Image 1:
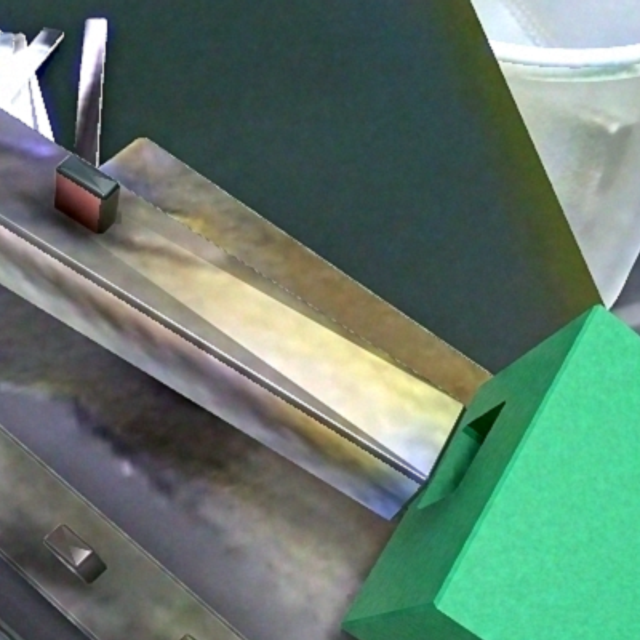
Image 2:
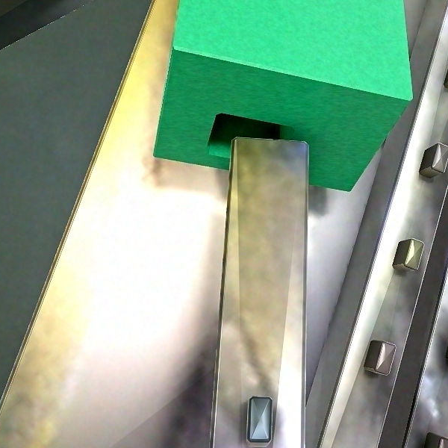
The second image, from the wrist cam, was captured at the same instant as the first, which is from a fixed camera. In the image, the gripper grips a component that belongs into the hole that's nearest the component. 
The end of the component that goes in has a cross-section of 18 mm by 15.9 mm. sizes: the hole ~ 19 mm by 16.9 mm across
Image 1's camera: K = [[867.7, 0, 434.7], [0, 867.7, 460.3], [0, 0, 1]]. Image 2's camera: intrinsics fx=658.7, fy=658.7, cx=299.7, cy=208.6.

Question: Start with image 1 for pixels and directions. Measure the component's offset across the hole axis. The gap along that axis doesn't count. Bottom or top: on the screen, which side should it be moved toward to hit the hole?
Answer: top

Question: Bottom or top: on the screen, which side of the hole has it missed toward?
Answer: bottom

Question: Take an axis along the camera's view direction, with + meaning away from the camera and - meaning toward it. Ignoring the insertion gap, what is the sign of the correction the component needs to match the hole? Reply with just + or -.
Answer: +

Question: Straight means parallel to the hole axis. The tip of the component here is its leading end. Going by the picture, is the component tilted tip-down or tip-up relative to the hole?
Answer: tip-up

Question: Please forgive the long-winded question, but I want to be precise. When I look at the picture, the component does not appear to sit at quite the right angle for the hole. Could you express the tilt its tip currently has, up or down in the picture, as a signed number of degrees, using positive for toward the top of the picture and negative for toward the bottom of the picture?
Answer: +3.9°

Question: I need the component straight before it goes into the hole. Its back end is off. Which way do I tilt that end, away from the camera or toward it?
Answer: Toward the camera.

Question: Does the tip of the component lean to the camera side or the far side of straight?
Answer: It leans to the camera side, by 4.7°.

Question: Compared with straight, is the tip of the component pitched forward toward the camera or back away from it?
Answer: The tip is pitched forward toward the camera.
